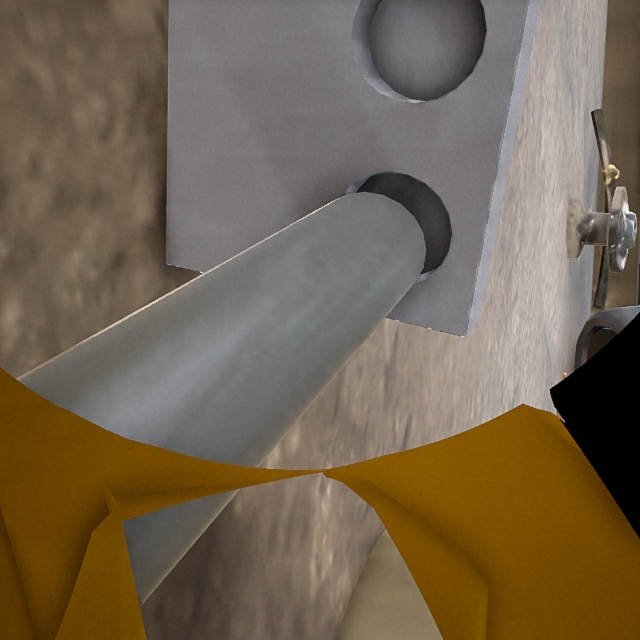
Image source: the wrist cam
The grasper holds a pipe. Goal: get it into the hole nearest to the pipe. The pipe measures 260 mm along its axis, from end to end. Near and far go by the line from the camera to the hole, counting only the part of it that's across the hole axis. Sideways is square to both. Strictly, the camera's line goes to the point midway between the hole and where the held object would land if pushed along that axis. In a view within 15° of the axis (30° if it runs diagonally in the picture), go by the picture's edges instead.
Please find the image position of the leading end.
[368, 246]
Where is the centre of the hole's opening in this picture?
[389, 230]
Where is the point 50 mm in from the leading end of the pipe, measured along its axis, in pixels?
[271, 325]
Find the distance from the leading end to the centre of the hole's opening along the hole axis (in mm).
2 mm
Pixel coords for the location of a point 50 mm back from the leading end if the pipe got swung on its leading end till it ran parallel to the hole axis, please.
[261, 310]
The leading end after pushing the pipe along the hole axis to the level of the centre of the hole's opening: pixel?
[371, 244]
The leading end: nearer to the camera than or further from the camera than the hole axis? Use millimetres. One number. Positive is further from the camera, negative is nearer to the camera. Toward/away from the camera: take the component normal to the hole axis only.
+6
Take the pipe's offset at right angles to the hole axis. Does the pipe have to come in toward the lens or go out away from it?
in
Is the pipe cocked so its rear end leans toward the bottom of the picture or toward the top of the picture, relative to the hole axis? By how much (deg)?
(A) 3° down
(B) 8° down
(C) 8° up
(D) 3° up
A
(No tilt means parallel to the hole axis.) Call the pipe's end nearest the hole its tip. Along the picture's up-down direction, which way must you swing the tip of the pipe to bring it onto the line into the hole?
Downward
